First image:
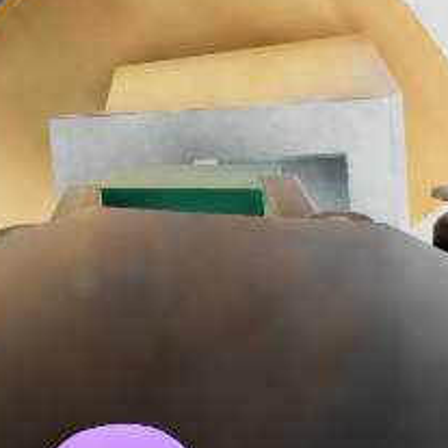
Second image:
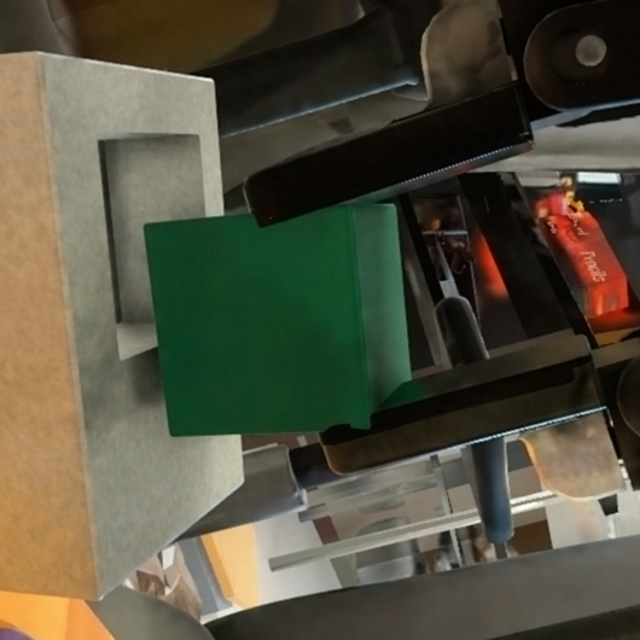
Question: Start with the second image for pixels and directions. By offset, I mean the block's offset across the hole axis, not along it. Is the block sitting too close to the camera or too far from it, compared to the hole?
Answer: Too far
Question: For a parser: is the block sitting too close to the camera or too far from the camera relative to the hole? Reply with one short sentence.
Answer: It is too far from the camera.
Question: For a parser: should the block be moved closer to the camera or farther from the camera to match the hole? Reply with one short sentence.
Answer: It should be moved closer to the camera.
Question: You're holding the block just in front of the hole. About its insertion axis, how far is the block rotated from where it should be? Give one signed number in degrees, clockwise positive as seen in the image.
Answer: +3°
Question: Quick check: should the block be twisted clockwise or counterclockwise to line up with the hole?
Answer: counterclockwise
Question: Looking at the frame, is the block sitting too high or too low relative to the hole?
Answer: Too low
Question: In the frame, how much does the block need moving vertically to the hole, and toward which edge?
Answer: 12.3 mm, toward the top edge
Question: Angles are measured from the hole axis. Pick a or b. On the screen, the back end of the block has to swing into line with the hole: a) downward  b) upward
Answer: a
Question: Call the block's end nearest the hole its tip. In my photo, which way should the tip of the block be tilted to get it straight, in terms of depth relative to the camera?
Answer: Away from the camera
